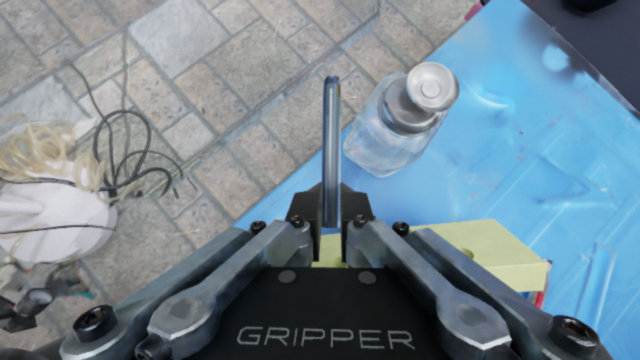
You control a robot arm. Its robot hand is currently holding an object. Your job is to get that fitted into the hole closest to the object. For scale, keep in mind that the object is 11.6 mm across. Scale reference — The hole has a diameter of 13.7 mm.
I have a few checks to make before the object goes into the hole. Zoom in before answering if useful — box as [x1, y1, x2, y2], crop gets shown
[260, 120, 430, 290]
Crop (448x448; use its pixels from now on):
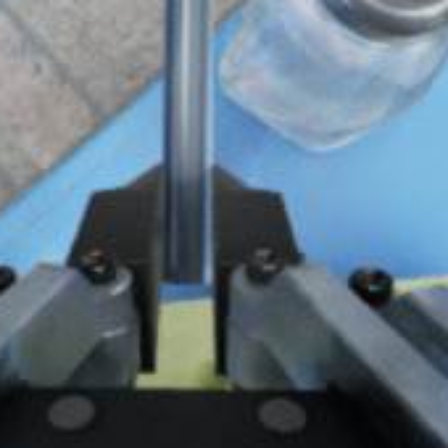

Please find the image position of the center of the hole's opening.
(202, 379)

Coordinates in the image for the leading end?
(186, 281)

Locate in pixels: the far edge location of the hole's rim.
(199, 361)

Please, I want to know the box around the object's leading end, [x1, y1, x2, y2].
[161, 277, 212, 284]

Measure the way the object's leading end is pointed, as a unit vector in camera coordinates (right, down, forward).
[-0.01, 1.00, -0.05]

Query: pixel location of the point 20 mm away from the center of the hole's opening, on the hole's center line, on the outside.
(190, 307)

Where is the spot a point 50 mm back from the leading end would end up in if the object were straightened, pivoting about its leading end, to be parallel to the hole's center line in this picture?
(150, 65)

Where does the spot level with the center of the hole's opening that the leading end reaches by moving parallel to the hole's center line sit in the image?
(203, 379)

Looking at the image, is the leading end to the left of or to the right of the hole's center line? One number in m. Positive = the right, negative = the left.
0.0003

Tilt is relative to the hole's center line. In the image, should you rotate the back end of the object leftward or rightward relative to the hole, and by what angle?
Leftward, 10°

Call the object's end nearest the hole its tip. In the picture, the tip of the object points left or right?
left

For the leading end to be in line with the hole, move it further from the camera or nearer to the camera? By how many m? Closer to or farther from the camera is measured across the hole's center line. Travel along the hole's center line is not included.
Further, 0.0002 m

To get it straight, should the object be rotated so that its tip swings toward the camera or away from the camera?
Away from the camera
